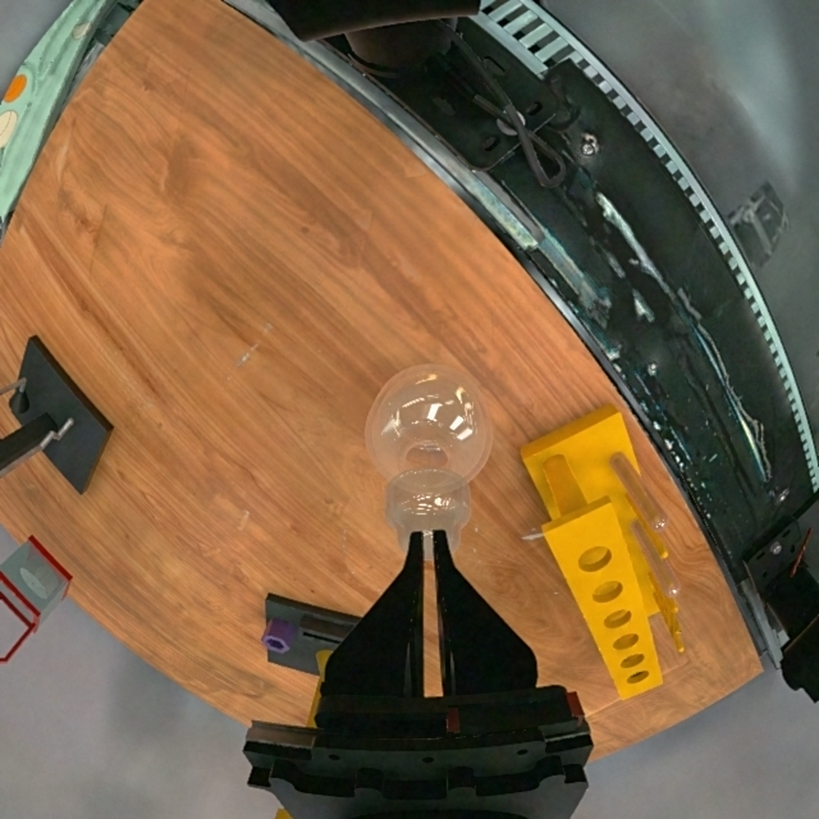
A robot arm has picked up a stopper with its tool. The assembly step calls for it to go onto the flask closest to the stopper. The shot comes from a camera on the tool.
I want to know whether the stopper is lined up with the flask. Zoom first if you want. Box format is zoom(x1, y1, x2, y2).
zoom(350, 410, 520, 580)
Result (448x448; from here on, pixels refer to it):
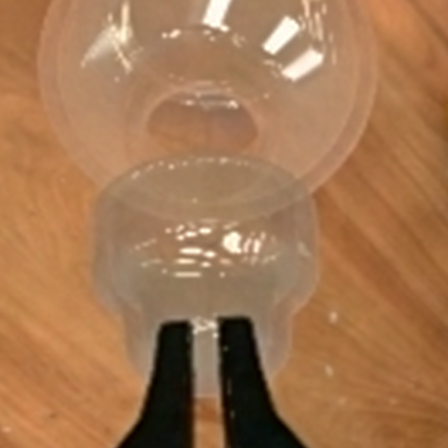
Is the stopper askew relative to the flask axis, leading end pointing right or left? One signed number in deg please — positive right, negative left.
-6
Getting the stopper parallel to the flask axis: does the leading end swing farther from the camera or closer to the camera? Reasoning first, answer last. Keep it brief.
Leading end at (203, 217)
30 mm back along its center line: (209, 371)
If it were straight, that would be at (193, 325)
The difference has a component of 53.8 px farther from the camera
At about 4.87 px/mm, that's 53.8 / 4.87 = 11.0 mm
Its rear end leans asin(11.0 / 30) = 22° that way, so its leading end points closer to the camera
Answer: farther
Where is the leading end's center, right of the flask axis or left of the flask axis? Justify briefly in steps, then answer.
Leading end at (203, 217), flask at (200, 144)
Gap along the axis ≈ 26.4 mm
Pushed straight on, it lands at (209, 142)
Its miss has a component of 8.0 px right
Scale that way ≈ 5.18 px/mm
Offset = 8.0 / 5.18 = 1.5 mm
Answer: right
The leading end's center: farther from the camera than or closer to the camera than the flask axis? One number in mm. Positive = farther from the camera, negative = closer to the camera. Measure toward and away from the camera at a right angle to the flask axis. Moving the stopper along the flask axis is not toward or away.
-0.5
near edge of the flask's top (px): (206, 76)
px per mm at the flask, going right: 5.2
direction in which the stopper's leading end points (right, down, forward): [-0.01, -0.70, 0.72]
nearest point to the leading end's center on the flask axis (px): (193, 218)
